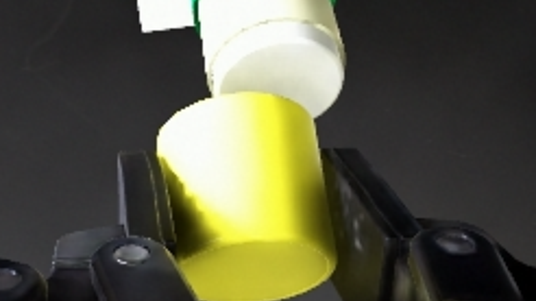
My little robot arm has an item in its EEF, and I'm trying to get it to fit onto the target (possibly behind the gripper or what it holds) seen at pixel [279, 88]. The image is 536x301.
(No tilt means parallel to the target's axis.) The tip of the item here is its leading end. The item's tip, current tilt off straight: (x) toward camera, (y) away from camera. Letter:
x

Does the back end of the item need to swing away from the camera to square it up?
No

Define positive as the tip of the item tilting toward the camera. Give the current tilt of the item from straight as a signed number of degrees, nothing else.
10

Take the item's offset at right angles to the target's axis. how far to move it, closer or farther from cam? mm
closer, 3.9 mm

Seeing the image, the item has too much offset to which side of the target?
The left

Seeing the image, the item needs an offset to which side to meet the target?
The right

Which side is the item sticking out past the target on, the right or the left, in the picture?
left
